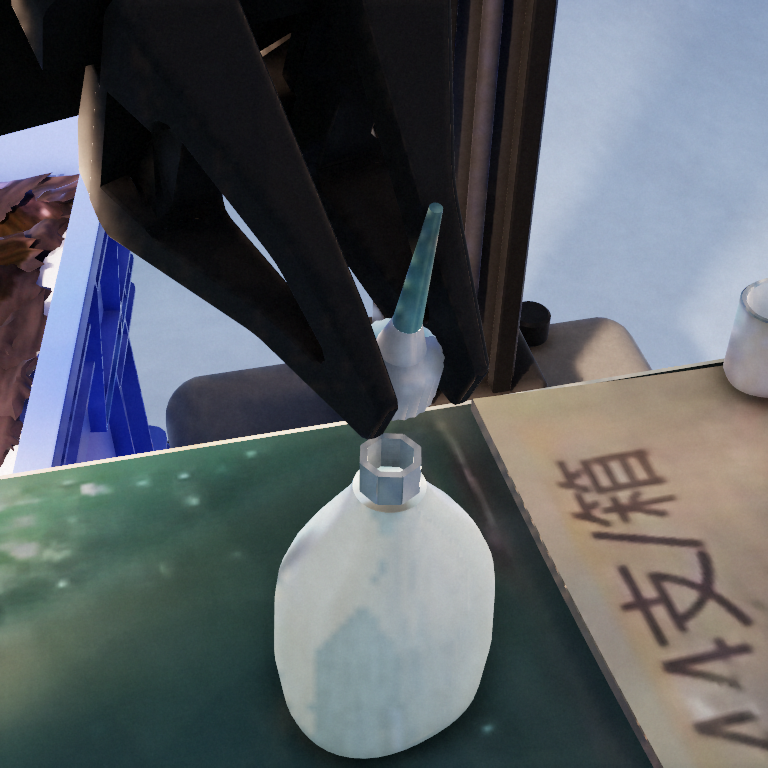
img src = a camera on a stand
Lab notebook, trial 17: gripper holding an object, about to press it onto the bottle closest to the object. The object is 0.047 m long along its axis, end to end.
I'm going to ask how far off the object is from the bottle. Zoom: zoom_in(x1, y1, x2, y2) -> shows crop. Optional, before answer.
zoom_in(230, 140, 670, 580)
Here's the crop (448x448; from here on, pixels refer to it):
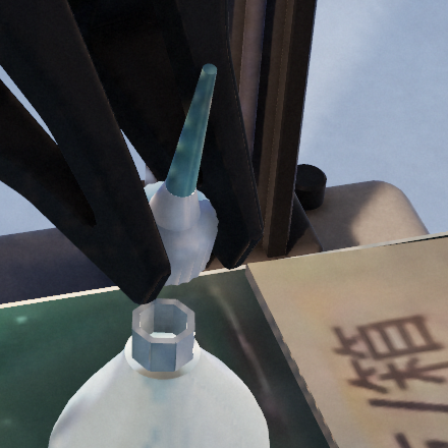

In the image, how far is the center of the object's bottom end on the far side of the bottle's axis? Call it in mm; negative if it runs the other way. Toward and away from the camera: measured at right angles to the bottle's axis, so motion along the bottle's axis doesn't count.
2

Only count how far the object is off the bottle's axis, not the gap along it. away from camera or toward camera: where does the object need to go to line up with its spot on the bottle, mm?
toward camera, 2 mm

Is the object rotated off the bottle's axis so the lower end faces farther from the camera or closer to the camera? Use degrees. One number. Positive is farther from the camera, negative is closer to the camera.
12

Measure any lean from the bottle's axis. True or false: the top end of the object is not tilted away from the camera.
True

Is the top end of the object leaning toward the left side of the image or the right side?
Right side

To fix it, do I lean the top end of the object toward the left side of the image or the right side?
Left side

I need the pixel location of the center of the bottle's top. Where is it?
(163, 320)

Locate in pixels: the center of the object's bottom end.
(164, 249)

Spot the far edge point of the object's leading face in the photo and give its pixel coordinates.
(167, 213)

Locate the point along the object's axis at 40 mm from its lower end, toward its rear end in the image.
(202, 98)

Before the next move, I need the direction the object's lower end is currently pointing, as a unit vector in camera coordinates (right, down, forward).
[-0.14, 0.58, 0.80]

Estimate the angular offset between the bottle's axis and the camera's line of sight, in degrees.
45°

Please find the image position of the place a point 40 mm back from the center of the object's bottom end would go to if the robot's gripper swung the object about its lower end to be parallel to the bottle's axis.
(171, 61)

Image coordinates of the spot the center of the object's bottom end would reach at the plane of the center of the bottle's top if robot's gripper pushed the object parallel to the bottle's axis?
(162, 313)
